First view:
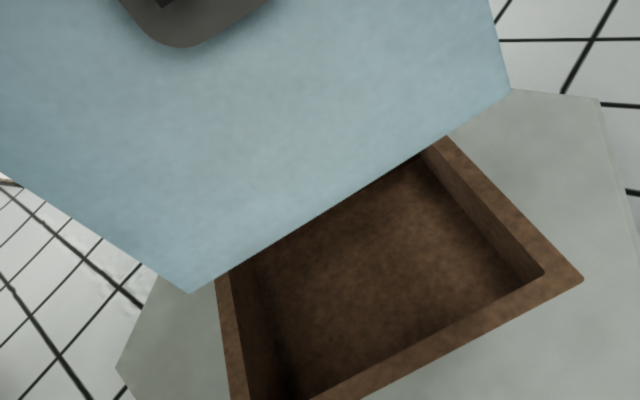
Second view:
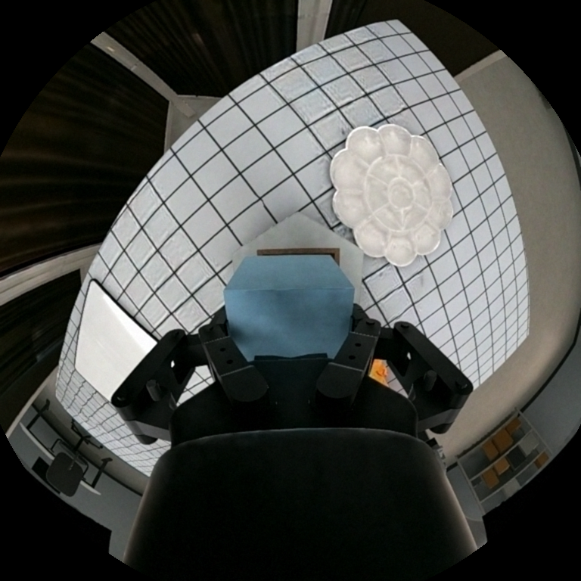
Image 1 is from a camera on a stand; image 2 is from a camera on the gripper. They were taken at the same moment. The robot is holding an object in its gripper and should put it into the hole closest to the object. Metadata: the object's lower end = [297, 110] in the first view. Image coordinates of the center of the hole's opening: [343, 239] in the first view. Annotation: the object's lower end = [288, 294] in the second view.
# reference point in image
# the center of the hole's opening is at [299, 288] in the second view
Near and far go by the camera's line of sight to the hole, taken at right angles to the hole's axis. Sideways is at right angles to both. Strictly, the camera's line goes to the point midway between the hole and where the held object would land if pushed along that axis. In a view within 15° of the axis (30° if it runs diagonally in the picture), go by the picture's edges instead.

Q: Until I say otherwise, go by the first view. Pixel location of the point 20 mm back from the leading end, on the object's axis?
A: [250, 44]

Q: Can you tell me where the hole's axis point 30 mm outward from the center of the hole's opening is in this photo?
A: [295, 169]

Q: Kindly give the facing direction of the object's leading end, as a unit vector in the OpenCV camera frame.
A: [0.47, 0.57, 0.67]

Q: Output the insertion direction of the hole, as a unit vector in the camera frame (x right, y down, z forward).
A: [0.41, 0.61, 0.67]

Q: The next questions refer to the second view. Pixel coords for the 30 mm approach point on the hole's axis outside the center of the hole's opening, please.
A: [300, 298]

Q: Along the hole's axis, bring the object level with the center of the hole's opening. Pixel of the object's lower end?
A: [288, 281]

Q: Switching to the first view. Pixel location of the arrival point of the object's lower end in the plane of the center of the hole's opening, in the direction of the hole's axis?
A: [352, 201]

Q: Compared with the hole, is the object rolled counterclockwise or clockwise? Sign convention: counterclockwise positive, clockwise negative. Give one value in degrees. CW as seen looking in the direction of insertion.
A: -1

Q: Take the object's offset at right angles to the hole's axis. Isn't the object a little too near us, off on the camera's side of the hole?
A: No

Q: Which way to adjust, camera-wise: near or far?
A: Near.

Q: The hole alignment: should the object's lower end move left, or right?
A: left

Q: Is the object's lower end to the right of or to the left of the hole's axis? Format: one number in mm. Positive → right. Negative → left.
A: 8.2

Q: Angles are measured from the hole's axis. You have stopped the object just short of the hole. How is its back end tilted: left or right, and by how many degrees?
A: Left, 4°

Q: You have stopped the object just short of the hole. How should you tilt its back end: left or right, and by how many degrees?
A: Right, 4°

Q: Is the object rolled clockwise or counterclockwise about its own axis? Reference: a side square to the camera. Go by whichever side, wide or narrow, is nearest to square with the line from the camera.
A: clockwise

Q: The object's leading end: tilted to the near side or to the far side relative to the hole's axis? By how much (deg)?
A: 0°
